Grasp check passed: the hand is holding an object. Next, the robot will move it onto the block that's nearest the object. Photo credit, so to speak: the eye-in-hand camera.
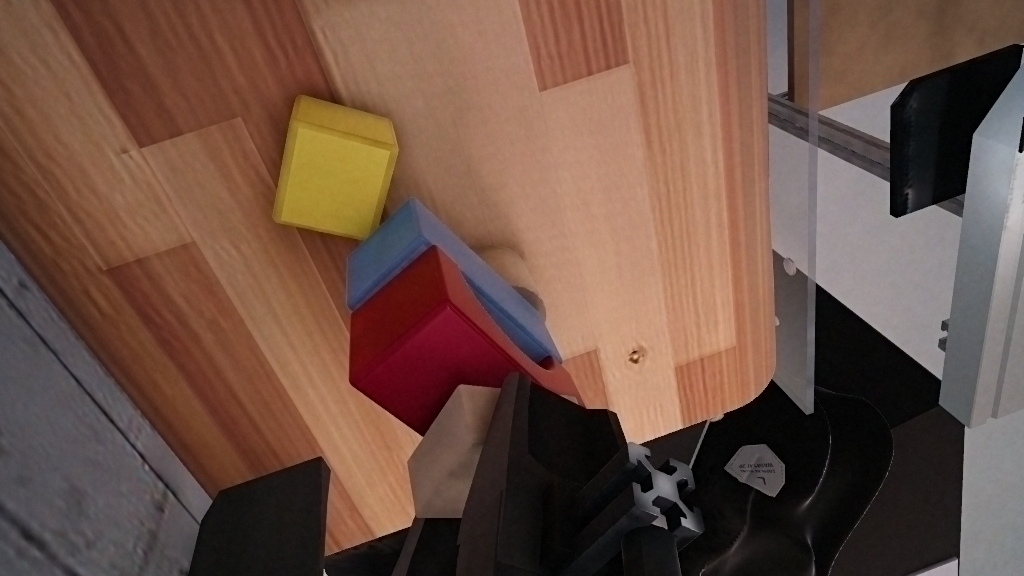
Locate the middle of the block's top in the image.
(486, 416)
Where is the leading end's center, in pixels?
(490, 428)
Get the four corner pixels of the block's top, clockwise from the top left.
(346, 385), (449, 300), (604, 441), (515, 506)
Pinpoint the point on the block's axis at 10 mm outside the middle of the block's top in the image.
(494, 446)
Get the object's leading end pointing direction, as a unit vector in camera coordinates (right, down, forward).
[-0.26, -0.70, 0.67]
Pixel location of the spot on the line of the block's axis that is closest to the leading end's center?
(491, 433)
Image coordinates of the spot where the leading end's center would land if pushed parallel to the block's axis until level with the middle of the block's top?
(486, 411)
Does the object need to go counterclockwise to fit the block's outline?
No
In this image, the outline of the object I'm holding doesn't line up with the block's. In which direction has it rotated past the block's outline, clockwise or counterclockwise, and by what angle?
Counterclockwise, 27.2°.
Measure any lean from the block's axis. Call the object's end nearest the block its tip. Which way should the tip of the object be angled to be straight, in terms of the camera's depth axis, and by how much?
Away from the camera, 15.4°
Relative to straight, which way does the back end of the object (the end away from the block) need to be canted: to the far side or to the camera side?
Camera side
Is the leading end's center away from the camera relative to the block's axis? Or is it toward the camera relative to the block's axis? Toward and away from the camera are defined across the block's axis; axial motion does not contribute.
toward
